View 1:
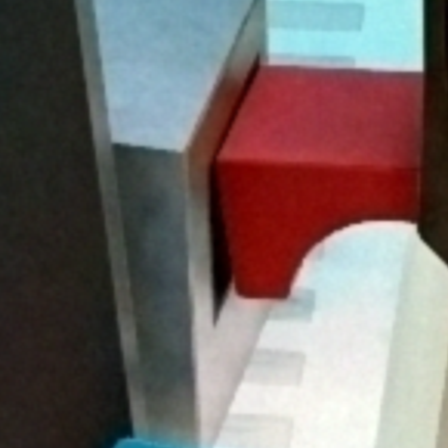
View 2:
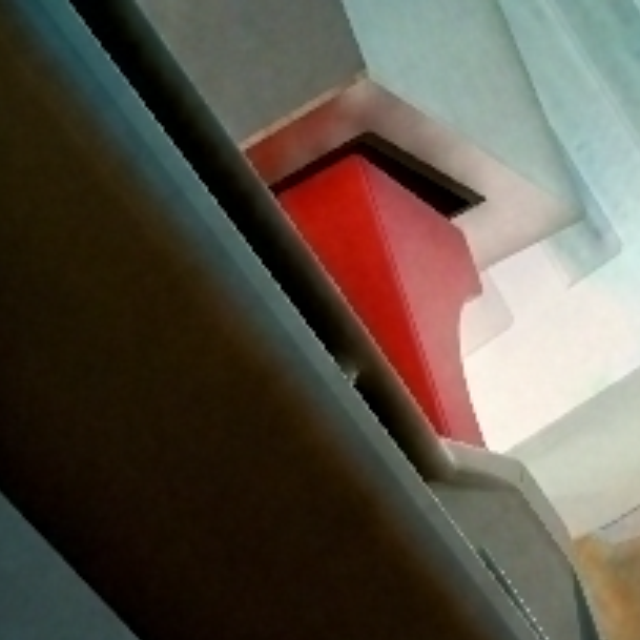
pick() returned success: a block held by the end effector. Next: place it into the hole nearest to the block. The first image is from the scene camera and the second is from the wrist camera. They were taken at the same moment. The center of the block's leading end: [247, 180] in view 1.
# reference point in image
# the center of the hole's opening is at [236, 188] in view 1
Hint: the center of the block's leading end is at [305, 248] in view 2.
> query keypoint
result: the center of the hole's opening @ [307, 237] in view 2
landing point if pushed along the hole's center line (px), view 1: [236, 178]
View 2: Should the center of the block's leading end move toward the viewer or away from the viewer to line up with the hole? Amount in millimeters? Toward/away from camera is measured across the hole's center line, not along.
away, 2 mm
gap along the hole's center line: 2 mm
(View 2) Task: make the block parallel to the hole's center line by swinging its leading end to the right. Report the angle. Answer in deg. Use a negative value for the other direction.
-3
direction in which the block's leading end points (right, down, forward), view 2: [-0.26, -0.91, 0.33]
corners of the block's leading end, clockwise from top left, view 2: [134, 269], [355, 147], [464, 228], [265, 330]
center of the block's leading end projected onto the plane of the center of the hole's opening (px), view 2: [300, 233]
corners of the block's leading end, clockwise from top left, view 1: [259, 61], [280, 199], [235, 299], [212, 160]
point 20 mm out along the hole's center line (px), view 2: [361, 388]
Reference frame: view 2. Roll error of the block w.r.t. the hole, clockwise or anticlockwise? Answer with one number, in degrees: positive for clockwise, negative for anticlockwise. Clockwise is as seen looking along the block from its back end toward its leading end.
1
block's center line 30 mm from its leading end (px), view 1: [415, 188]
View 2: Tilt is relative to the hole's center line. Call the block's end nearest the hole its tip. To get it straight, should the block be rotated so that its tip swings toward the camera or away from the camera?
Toward the camera
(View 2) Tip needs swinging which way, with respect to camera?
Toward the camera.
